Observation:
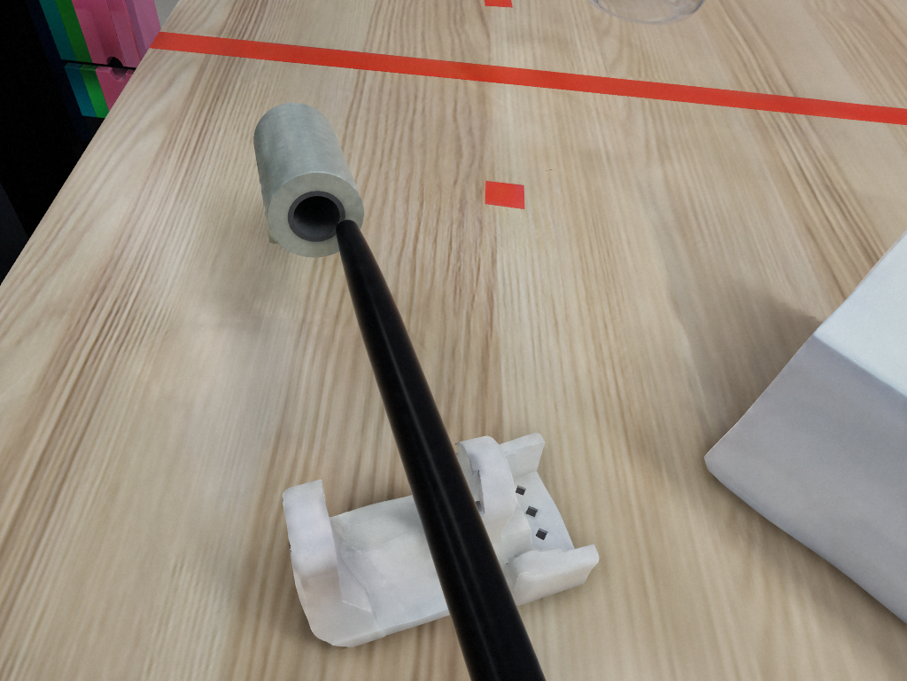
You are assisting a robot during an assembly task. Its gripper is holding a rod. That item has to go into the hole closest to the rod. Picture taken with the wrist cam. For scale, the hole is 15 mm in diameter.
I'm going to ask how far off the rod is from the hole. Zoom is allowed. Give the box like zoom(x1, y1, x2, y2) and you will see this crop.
zoom(250, 150, 410, 310)
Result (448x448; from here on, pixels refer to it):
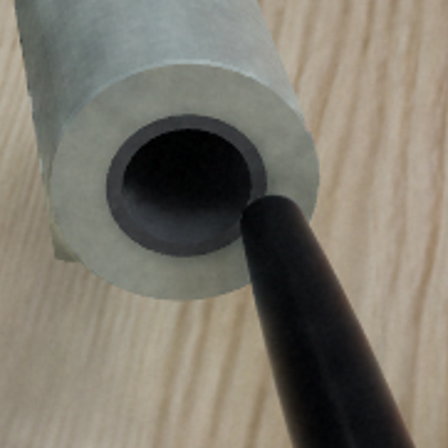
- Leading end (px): [268, 213]
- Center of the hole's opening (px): [187, 187]
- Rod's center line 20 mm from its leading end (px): [302, 308]
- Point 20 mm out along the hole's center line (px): [213, 276]
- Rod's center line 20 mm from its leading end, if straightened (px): [300, 305]
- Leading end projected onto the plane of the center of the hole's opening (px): [257, 181]
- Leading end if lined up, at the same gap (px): [196, 219]
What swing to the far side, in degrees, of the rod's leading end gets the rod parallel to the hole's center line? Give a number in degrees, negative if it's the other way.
1.2
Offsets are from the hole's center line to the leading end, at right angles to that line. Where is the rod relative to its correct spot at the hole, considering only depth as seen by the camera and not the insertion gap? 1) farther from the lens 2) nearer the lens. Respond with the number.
1
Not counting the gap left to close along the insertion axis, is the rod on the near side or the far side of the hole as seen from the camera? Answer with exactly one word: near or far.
far
